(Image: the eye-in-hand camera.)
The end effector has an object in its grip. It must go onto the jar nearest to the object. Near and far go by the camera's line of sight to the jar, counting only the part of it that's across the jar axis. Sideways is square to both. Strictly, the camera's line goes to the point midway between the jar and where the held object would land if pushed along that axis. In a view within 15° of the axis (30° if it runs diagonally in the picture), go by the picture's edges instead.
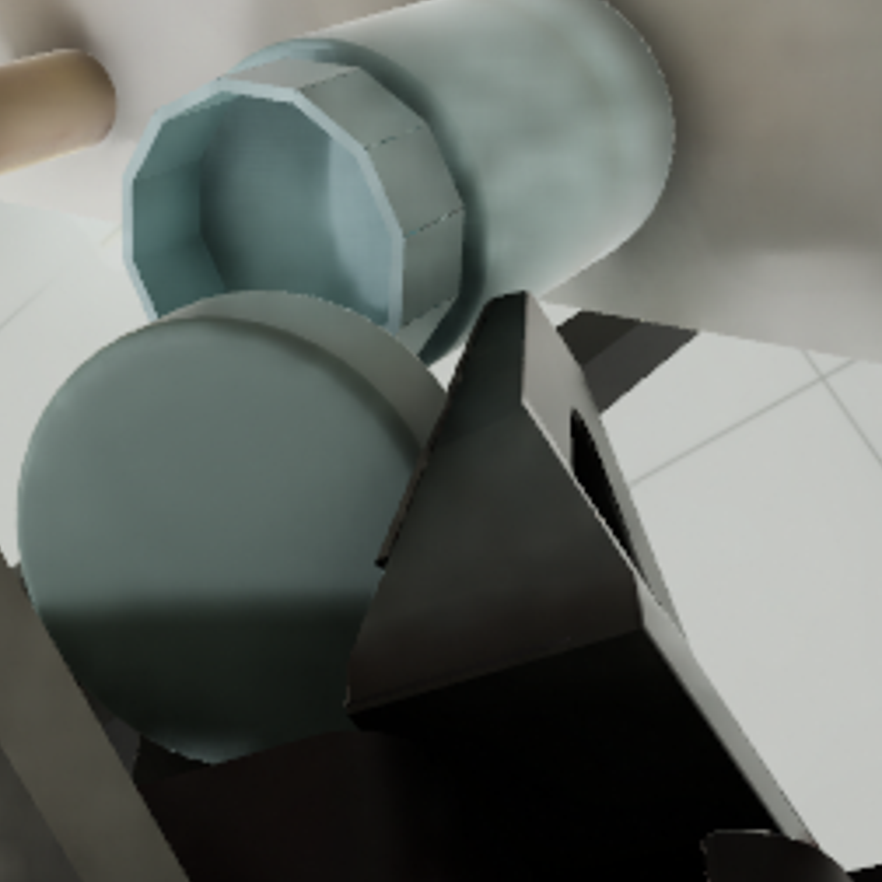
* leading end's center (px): (280, 499)
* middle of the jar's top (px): (254, 249)
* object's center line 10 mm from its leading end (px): (243, 530)
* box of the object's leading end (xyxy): [87, 287, 490, 703]
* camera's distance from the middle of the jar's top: 17.5 cm
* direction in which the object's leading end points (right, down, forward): [0.34, -0.16, 0.93]
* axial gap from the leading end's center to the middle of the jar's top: 13.5 mm
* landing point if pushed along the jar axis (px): (351, 451)
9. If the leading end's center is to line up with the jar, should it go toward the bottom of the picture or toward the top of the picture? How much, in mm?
up, 23.2 mm
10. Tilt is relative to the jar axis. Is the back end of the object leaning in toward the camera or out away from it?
toward
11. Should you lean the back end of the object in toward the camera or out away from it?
away
